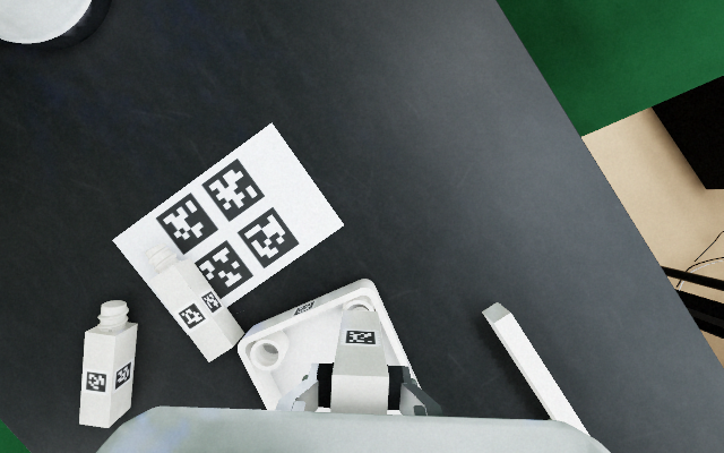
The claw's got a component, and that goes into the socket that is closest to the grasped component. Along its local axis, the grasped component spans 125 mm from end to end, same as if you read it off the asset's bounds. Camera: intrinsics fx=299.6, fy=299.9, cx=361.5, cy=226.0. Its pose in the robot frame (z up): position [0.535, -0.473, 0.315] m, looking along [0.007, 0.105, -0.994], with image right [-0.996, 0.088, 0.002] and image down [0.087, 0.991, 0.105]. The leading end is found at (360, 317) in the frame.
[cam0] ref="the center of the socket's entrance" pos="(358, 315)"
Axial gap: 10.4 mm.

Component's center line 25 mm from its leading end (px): (359, 327)
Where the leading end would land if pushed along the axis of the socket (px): (360, 312)
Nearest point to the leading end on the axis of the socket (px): (358, 320)
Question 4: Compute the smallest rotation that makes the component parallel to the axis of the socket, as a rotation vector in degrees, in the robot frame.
[-2, 0, 0]
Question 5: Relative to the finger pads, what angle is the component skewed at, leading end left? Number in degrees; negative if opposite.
0
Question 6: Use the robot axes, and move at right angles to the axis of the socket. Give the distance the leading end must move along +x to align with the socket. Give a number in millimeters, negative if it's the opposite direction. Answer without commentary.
2.1
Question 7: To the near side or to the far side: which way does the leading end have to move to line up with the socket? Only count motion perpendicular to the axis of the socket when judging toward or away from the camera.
Far side
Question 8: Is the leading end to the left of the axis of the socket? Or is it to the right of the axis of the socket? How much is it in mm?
1.8 mm right
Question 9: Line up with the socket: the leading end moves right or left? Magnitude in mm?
1.8 mm left
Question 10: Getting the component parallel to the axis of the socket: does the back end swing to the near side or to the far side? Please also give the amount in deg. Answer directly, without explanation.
3° to the far side
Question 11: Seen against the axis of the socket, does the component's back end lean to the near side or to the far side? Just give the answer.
Near side
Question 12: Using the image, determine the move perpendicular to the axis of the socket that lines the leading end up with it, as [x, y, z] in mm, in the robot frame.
[2.1, 3.1, 0.0]
